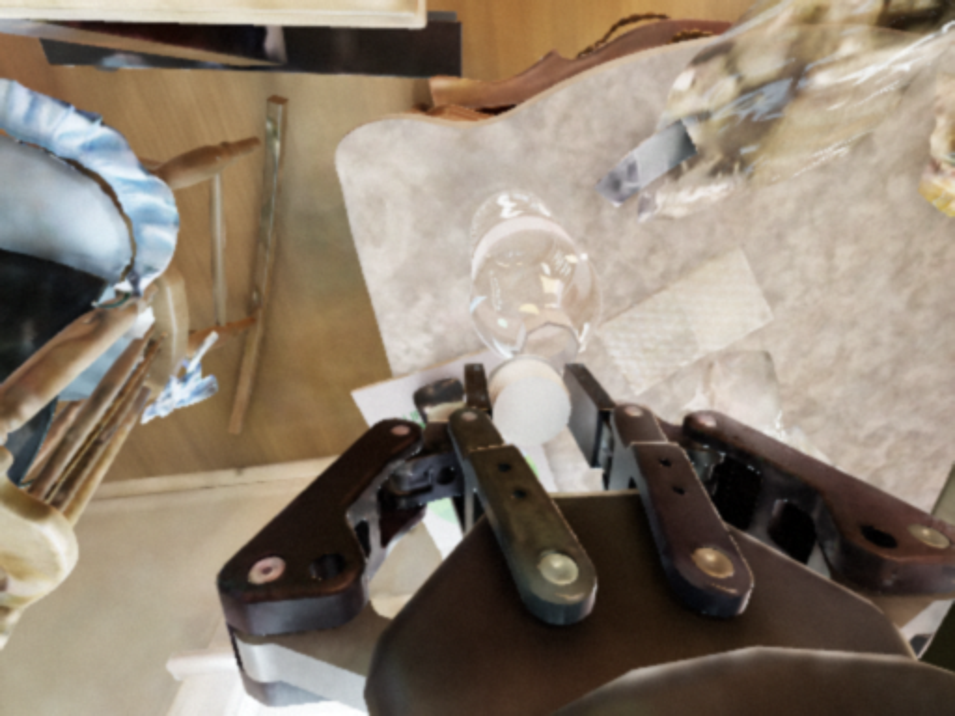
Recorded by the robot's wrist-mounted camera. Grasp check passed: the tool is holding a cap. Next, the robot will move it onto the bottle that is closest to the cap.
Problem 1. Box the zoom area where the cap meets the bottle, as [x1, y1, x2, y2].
[390, 270, 600, 480]
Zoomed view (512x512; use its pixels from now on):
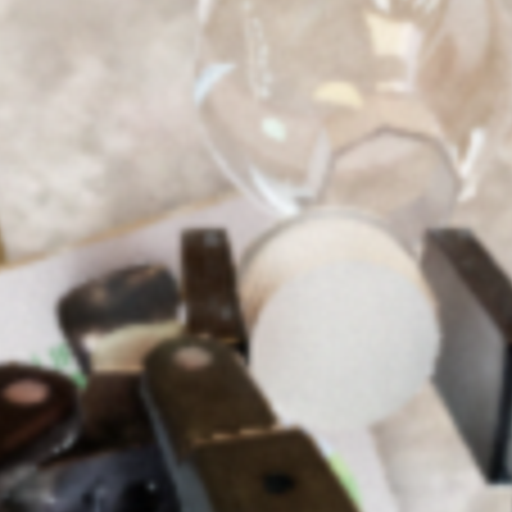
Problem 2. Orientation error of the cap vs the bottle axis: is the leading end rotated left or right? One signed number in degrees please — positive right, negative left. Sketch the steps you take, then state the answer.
Leading end at [325, 298]
10 mm back along its center line: [337, 329]
If it were straight, that would be at [332, 336]
The difference has a component of 6.5 px right
At about 6.89 px/mm, that's 6.5 / 6.89 = 0.9 mm
Its back end leans asin(0.9 / 10) = 5° that way, so its leading end points left
Answer: -5
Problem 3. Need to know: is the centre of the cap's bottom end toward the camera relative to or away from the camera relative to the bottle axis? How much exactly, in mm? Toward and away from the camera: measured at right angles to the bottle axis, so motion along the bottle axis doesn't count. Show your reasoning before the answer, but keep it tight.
Leading end at [325, 298], bottle at [389, 193]
Gap along the axis ≈ 17.0 mm
Pushed straight on, it lands at [315, 241]
Its miss has a component of 29.8 px away from the camera
Scale that way ≈ 5.27 px/mm
Offset = 29.8 / 5.27 = 5.7 mm
Answer: away, 5.7 mm
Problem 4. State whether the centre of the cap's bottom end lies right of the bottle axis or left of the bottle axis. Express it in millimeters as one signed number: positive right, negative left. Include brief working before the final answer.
Leading end at [325, 298], bottle at [389, 193]
Gap along the axis ≈ 17.0 mm
Pushed straight on, it lands at [315, 241]
Its miss has a component of 82.9 px left
Scale that way ≈ 6.1 px/mm
Offset = 82.9 / 6.1 = 13.6 mm
Answer: -13.6
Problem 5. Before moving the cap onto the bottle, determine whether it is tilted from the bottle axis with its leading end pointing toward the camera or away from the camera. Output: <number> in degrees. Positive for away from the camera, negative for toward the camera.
6
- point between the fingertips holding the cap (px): [323, 287]
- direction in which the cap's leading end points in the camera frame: [-0.07, -0.37, 0.93]
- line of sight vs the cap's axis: 28°
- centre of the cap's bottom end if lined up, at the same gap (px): [406, 247]
